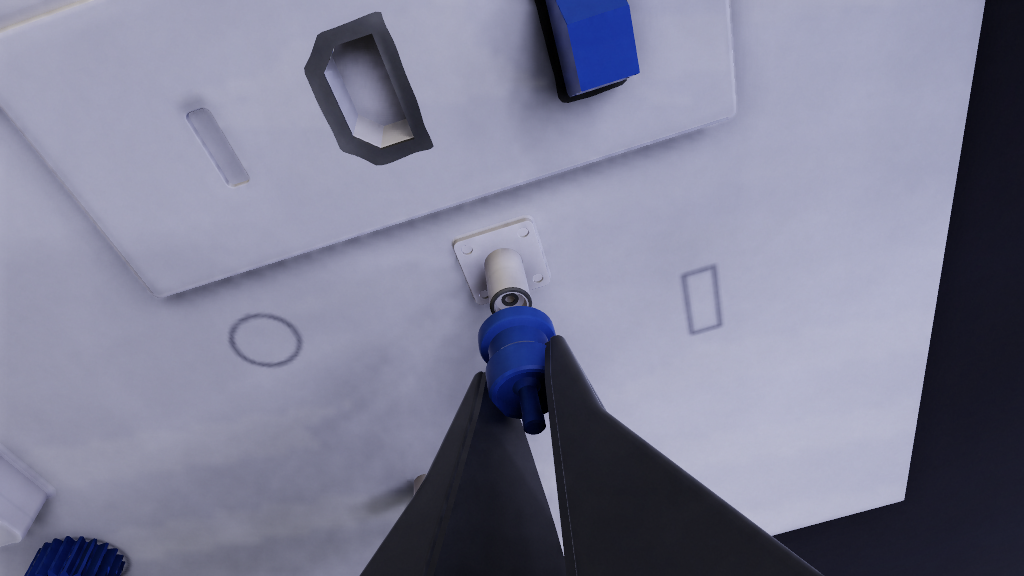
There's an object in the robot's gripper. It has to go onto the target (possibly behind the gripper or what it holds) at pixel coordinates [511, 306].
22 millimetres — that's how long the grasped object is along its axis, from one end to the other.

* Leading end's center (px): (515, 333)
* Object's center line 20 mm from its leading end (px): (533, 419)
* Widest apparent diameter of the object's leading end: 77 px
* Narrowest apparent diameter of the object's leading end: 56 px
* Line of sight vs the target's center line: 38°
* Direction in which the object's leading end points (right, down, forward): [-0.13, -0.62, 0.78]
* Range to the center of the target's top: 12.3 cm
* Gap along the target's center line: 10.7 mm
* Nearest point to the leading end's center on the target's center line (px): (518, 341)
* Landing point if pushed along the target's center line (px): (509, 298)
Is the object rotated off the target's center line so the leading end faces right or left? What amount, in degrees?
0°
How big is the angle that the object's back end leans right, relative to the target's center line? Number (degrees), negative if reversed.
0
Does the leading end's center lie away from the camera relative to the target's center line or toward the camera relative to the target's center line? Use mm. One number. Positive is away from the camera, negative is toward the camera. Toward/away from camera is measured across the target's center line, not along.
-1.9
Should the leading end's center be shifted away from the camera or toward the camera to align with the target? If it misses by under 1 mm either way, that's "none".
Away
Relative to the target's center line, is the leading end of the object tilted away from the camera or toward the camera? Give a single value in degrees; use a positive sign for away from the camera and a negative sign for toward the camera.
-3
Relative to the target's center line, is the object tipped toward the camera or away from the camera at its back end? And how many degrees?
Away, 3°
